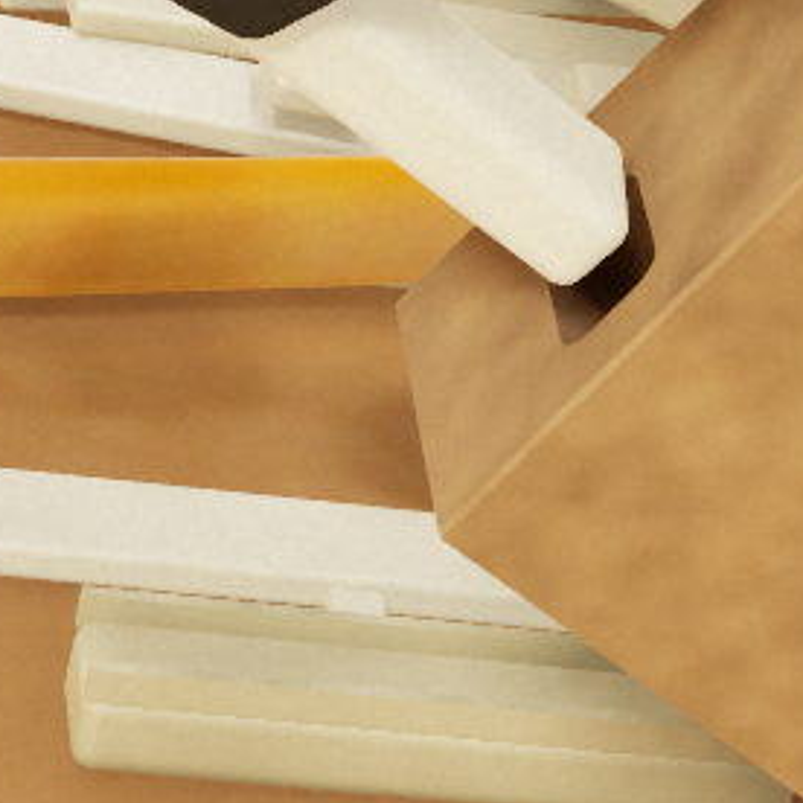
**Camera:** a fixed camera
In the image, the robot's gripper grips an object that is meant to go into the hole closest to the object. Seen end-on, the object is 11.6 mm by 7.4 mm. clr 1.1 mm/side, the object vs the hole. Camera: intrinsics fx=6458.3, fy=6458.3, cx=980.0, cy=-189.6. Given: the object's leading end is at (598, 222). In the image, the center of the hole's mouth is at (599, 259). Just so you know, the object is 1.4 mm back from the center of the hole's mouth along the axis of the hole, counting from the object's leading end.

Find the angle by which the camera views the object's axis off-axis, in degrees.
64
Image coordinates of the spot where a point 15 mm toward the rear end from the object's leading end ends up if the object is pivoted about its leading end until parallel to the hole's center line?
(440, 103)
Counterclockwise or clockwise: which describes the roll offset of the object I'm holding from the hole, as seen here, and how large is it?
Clockwise, 6°.
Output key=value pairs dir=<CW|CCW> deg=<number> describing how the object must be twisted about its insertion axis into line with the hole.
dir=CCW deg=6
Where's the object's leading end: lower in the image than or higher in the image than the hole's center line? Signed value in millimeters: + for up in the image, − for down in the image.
2.0
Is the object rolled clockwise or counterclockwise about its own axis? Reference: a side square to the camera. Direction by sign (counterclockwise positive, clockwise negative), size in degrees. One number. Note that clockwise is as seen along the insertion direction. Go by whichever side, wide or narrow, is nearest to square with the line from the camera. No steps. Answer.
-25
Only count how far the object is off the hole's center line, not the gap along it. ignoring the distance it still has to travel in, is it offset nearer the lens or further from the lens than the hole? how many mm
further from the lens, 0.8 mm
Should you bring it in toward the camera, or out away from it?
In toward the camera
